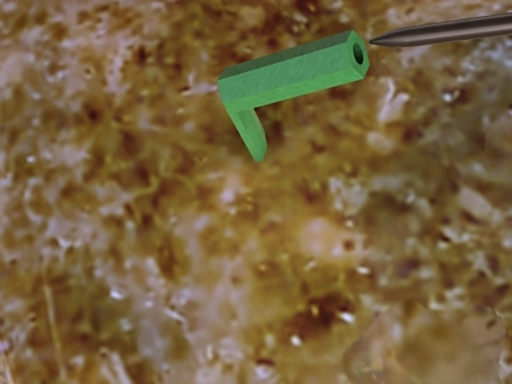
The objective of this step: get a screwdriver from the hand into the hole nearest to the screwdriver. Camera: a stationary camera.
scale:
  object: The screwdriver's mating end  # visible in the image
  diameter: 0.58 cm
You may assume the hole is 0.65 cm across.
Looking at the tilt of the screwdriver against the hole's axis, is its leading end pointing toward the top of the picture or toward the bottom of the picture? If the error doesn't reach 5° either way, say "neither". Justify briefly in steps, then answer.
Leading end at (369, 42)
30 mm back along its center line: (473, 28)
If it were straight, that would be at (470, 12)
The difference has a component of 15.9 px toward the bottom of the picture
At about 3.74 px/mm, that's 15.9 / 3.74 = 4.3 mm
Its rear end leans asin(4.3 / 30) = 8° that way, so its leading end points toward the top of the picture
Answer: Up
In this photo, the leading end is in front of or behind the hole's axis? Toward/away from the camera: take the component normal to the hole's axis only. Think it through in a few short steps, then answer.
Leading end at (369, 42), hole at (358, 53)
Gap along the axis ≈ 3.6 mm
Pushed straight in, it lands at (358, 45)
Its miss has a component of 2.6 px away from the viewer
Scale that way ≈ 1.42 px/mm
Offset = 2.6 / 1.42 = 1.8 mm
Answer: Behind
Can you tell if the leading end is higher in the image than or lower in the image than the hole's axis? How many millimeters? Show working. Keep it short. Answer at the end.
Leading end at (369, 42), hole at (358, 53)
Gap along the axis ≈ 3.6 mm
Pushed straight in, it lands at (358, 45)
Its miss has a component of 8.1 px toward the top of the picture
Scale that way ≈ 3.48 px/mm
Offset = 8.1 / 3.48 = 2.3 mm
Answer: 2.3 mm higher
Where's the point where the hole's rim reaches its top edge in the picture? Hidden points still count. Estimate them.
(355, 43)
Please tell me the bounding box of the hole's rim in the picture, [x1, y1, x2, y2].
[352, 43, 363, 64]
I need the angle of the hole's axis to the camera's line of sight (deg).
66
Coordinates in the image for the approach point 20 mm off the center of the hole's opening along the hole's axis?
(422, 35)
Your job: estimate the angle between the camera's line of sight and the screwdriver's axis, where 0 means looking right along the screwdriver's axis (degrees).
69
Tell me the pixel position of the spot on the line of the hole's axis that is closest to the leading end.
(369, 50)
